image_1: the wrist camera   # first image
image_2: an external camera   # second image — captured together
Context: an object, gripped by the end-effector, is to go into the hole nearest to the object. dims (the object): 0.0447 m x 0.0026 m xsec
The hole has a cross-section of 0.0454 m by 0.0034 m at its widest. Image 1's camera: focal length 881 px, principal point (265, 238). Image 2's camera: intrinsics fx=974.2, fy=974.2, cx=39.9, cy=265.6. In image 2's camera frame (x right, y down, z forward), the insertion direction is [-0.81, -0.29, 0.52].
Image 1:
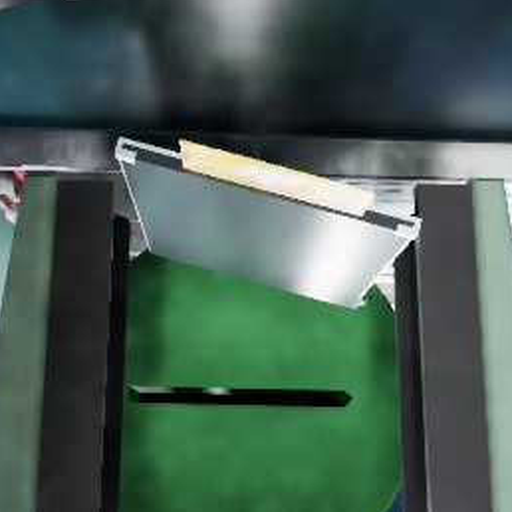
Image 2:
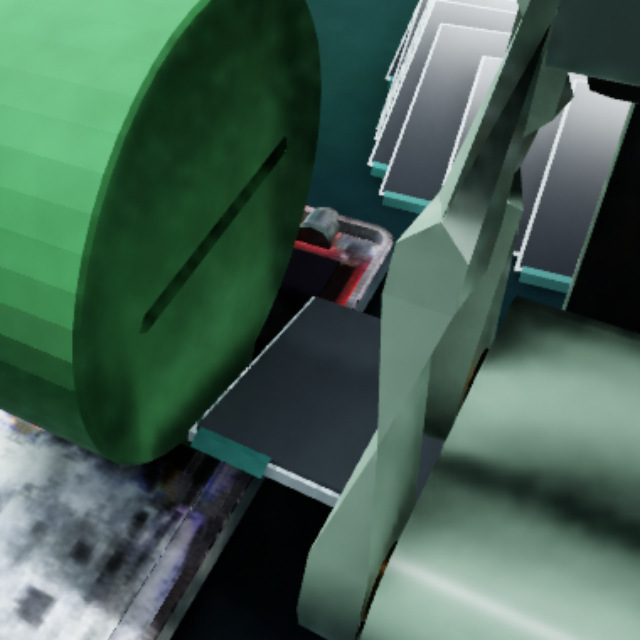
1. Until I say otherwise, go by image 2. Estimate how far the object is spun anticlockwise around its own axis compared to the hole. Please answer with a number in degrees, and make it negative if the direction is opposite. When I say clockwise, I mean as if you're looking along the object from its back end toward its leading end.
-14
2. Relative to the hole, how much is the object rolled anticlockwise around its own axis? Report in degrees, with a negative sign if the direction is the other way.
-14
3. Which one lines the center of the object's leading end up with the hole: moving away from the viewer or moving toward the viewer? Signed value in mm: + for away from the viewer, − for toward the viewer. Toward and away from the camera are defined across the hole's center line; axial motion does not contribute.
-16.1
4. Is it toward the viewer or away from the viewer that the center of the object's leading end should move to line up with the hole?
Toward
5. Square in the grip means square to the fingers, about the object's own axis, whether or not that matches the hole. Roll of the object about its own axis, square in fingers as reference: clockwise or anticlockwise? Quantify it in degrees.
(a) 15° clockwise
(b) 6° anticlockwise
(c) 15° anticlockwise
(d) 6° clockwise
a
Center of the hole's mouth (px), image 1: (241, 396)
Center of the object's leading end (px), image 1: (256, 277)
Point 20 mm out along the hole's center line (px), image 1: (241, 390)
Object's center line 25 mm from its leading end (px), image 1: (260, 248)
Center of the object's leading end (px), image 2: (252, 362)
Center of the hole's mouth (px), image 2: (219, 229)
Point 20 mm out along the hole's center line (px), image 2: (353, 269)
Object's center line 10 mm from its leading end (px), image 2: (312, 386)
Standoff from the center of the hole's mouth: 5.9 mm
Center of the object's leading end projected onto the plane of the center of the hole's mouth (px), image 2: (218, 350)
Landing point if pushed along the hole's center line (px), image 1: (256, 282)
